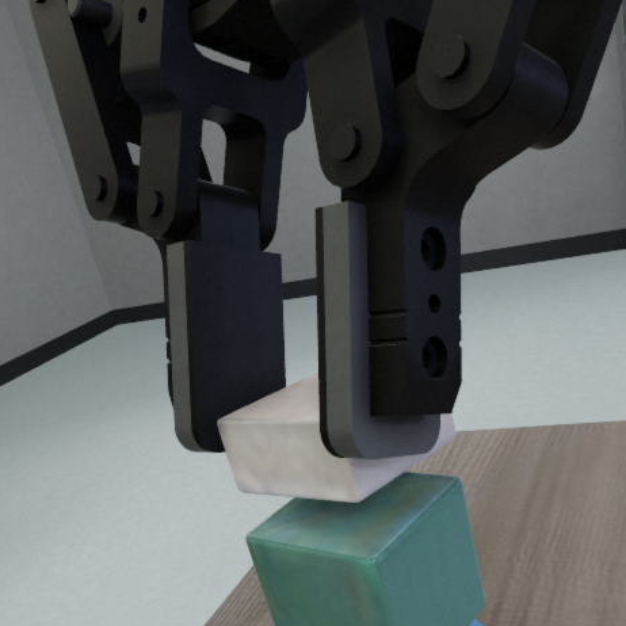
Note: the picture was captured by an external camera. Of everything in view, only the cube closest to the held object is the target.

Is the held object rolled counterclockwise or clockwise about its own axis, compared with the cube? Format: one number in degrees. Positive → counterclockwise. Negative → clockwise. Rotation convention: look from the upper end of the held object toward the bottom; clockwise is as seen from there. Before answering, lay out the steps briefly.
Across its bottom, its midline runs from (295, 499) to (393, 437)
Matched to the cube, that would run from (298, 499) to (390, 437)
So it's rolled about 3° clockwise
Final answer: -3
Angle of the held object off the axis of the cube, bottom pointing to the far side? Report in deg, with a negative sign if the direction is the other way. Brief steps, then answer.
If it were straight, the held object would be seen about 67° from end-on
It's seen about 72° from end-on
Its upper end leans 72 - 67 = 5° to the far side, so its bottom points to the near side
Final answer: -5
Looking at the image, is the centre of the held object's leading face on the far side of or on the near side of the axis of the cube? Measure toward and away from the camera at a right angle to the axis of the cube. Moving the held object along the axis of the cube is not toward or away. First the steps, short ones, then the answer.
Bottom at (347, 466), cube at (352, 504)
Gap along the axis ≈ 5.1 mm
Pushed straight on, it lands at (353, 490)
Its miss has a component of 13.1 px to the far side
Scale that way ≈ 2.36 px/mm
Offset = 13.1 / 2.36 = 5.6 mm
Final answer: far side
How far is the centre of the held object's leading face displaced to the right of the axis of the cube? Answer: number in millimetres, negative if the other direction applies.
0.9
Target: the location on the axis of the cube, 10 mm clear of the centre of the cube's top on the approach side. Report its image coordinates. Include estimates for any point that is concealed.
(339, 454)
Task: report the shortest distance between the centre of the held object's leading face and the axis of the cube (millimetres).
5.6 mm
